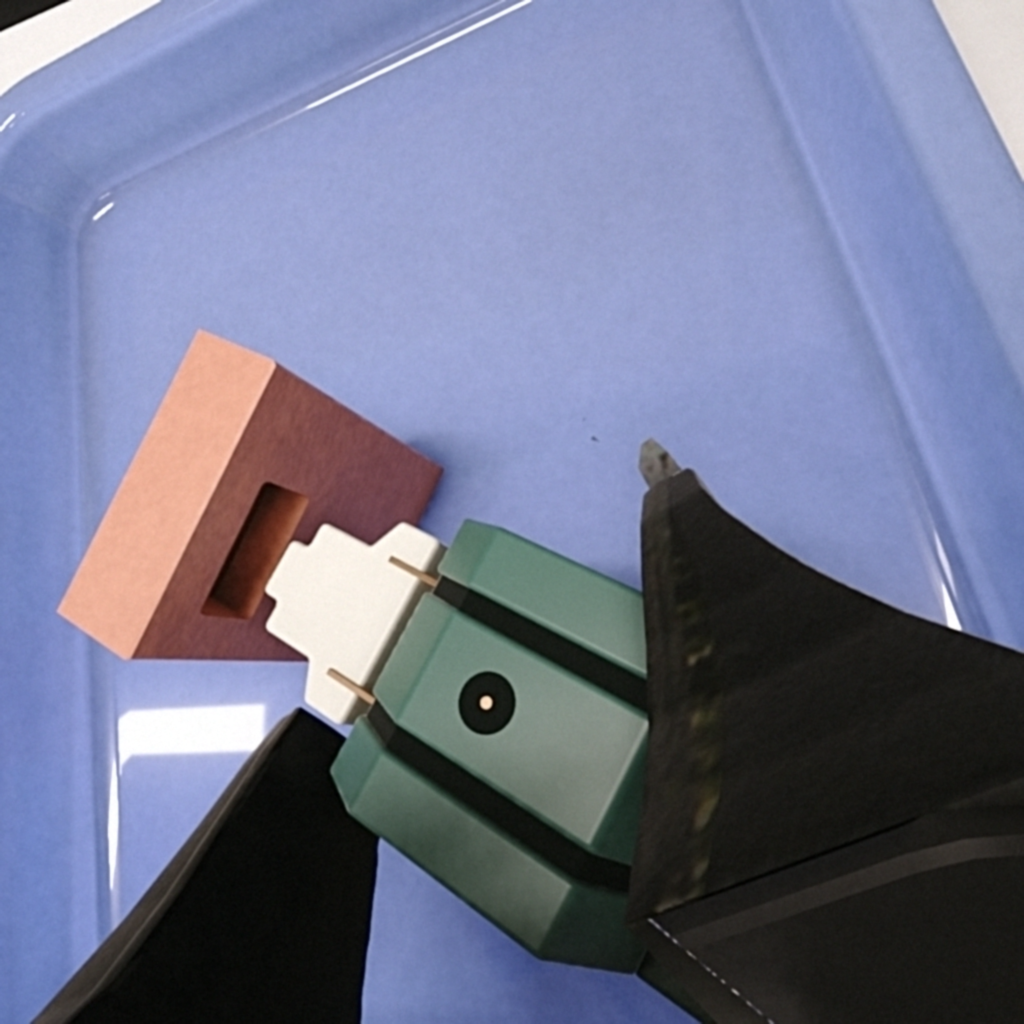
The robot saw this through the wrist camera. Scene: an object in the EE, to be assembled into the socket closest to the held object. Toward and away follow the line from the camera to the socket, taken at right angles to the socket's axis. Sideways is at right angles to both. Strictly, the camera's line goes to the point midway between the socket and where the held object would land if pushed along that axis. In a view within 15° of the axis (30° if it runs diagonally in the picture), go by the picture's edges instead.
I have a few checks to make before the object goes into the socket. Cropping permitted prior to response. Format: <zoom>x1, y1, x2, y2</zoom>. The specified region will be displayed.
<zoom>100, 340, 630, 870</zoom>
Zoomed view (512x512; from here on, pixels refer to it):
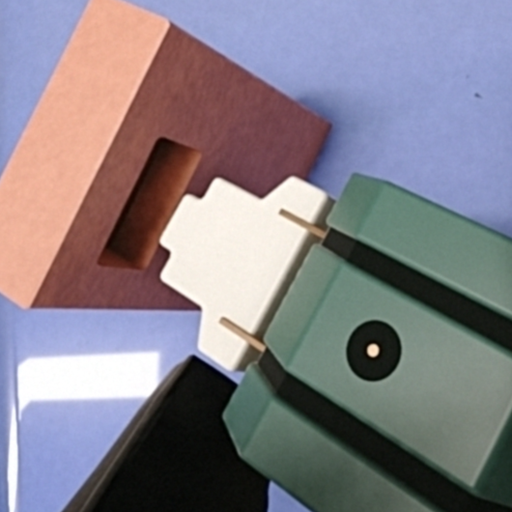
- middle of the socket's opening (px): [151, 205]
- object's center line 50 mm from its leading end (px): [412, 357]
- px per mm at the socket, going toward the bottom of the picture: 5.4
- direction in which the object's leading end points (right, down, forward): [-0.82, -0.36, 0.45]
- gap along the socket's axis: 10.0 mm
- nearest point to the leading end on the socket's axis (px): [190, 227]
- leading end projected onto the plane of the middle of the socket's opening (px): [145, 200]

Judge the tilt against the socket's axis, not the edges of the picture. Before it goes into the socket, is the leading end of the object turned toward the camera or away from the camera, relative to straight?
away

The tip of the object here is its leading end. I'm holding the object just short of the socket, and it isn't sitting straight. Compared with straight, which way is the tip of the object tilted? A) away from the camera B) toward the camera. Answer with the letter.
A

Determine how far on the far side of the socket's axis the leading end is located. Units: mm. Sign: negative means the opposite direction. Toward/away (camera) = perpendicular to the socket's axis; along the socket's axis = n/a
-2.5

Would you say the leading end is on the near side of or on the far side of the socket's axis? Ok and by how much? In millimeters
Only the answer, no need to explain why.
near side, 2.5 mm

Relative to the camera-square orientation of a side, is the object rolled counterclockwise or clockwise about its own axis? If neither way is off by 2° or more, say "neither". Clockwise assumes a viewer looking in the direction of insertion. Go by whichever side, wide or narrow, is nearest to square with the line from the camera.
counterclockwise

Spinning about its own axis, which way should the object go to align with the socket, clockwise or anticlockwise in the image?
It should go anticlockwise.

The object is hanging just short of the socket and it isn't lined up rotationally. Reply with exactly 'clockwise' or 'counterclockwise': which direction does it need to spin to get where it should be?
counterclockwise
